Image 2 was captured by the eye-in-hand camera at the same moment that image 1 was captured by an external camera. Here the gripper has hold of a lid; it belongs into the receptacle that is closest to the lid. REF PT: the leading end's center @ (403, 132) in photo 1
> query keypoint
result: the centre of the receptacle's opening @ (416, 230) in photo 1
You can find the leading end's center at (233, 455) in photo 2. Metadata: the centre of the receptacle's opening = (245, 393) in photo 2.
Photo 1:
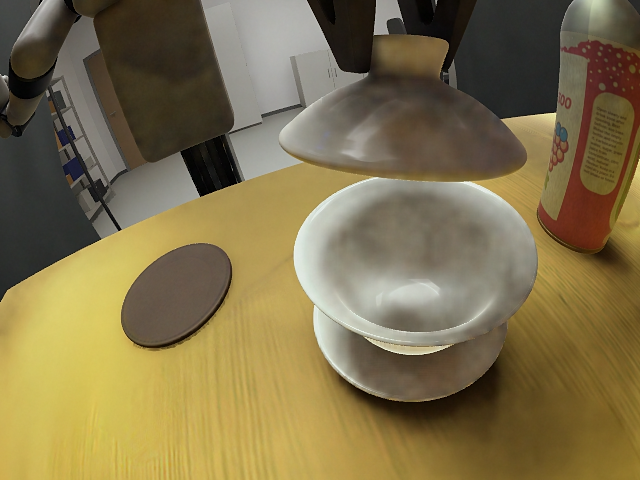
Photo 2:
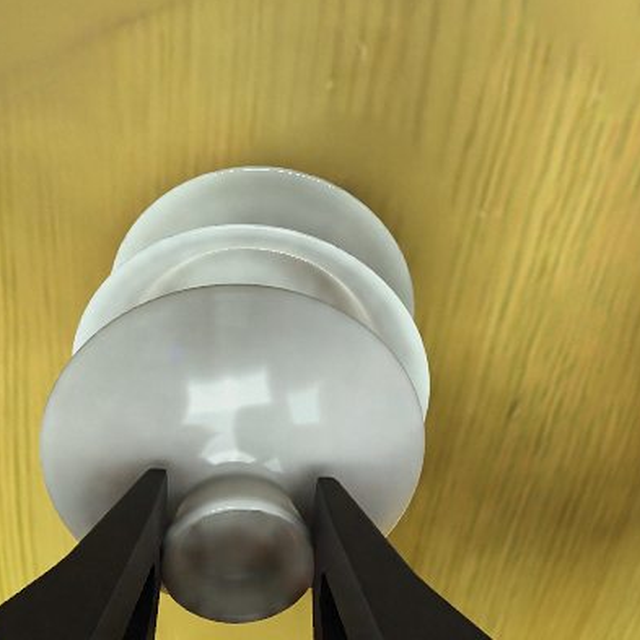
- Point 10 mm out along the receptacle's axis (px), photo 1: (417, 207)
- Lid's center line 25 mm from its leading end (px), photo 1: (403, 50)
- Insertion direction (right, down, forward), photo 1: [0.19, 0.76, 0.63]
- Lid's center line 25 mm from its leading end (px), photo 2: (237, 550)
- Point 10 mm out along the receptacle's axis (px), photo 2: (241, 417)
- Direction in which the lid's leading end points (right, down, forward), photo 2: [-0.04, -0.40, 0.92]
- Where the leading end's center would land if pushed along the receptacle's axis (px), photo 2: (247, 368)
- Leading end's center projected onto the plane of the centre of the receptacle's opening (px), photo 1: (406, 219)
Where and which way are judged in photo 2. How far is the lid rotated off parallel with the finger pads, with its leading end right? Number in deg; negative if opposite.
-3
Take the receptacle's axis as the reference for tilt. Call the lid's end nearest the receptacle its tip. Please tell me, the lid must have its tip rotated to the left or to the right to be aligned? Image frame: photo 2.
To the right.
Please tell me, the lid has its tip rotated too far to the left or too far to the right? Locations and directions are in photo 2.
Too far to the left.
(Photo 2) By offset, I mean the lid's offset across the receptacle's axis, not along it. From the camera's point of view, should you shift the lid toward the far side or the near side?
The far side
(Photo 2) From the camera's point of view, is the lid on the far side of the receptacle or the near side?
The near side
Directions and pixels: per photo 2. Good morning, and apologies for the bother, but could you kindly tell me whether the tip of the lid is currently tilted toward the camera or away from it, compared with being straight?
Away
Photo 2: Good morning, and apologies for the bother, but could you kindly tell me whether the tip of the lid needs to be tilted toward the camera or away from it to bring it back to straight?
Toward
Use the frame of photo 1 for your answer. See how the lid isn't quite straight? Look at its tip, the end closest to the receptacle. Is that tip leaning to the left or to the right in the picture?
Left
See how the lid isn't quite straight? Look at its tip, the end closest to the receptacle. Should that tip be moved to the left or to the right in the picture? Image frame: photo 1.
Right
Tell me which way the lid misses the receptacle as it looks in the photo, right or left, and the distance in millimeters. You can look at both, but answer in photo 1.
Left, 3.8 millimeters
